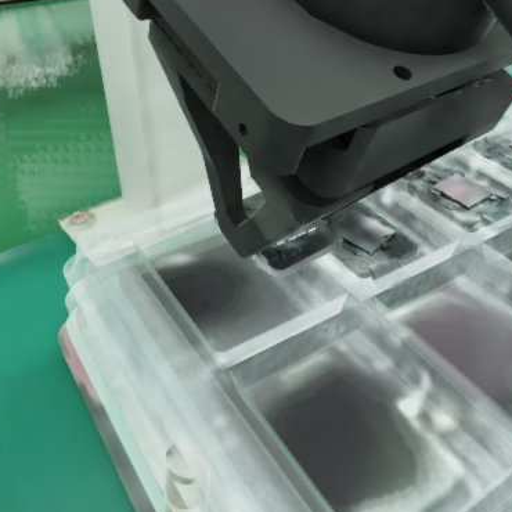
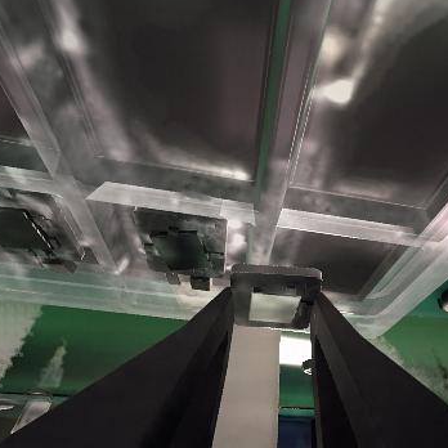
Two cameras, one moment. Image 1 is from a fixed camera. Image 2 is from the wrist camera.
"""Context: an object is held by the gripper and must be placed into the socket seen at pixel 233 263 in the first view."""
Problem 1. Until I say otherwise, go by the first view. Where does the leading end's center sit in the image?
[277, 231]

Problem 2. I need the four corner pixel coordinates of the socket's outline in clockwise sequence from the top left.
[130, 237], [246, 198], [347, 292], [216, 354]

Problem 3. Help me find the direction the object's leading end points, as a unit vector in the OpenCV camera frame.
[-0.08, 0.84, 0.54]

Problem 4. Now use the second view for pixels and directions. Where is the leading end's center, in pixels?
[273, 296]

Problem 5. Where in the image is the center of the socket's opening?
[324, 288]

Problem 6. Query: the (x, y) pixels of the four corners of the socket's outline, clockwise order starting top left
[277, 228], [427, 249], [353, 326], [254, 316]

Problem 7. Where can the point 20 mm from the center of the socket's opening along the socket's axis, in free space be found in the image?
[327, 345]

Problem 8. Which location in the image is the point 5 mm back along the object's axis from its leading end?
[273, 309]

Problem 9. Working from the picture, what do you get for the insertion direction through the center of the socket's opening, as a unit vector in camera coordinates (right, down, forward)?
[0.03, -0.77, 0.64]

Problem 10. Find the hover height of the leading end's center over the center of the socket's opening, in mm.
4.0 mm

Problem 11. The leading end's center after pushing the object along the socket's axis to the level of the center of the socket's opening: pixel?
[274, 286]

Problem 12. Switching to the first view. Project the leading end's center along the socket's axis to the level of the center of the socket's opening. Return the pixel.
[277, 241]

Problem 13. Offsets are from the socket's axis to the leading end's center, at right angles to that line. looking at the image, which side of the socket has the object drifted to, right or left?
right

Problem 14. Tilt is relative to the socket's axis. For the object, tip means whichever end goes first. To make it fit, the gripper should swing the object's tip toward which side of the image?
Right

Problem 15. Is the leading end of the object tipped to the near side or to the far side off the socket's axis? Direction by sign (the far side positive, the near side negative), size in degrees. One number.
3

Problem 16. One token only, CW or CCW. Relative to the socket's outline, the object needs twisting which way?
CW

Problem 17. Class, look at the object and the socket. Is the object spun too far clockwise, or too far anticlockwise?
anticlockwise

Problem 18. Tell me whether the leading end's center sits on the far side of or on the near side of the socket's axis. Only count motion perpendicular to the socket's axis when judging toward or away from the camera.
Far side

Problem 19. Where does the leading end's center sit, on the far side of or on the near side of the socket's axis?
Far side
